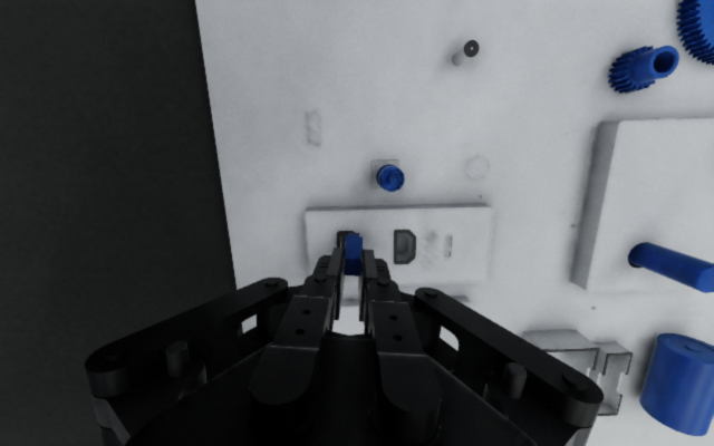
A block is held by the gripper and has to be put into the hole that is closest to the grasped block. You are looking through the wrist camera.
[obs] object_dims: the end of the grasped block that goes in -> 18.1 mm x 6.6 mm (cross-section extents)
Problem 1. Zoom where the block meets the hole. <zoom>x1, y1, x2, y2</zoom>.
<zoom>300, 170, 420, 290</zoom>
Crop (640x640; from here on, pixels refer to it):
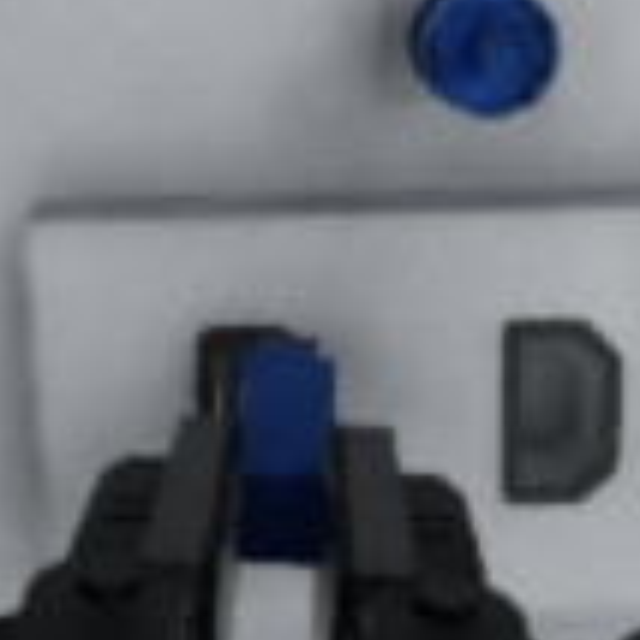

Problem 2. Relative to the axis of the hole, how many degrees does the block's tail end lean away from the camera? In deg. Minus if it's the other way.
+5

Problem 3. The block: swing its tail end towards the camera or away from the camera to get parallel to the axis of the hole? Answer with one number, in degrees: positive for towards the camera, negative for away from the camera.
+5

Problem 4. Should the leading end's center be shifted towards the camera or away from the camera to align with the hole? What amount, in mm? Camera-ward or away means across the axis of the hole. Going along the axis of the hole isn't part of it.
4.1 mm away

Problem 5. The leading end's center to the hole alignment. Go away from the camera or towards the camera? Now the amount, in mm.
4.1 mm away

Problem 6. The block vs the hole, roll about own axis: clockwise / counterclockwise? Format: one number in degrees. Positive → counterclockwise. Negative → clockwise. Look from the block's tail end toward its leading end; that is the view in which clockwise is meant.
-6

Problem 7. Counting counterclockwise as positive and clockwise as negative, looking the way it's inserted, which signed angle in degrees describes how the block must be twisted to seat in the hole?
6°

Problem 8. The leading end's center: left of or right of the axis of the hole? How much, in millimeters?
4.1 mm right

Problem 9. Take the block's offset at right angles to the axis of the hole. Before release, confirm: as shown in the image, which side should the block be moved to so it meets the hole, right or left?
Left
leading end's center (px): (283,407)
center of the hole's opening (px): (247,422)
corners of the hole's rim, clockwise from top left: (212,344), (277,342), (282,498), (218,500)
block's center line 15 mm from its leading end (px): (282,465)
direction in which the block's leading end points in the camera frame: [-0.01, -0.33, 0.94]
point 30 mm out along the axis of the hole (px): (243,523)
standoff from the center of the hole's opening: 6.2 mm
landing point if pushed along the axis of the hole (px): (282,390)
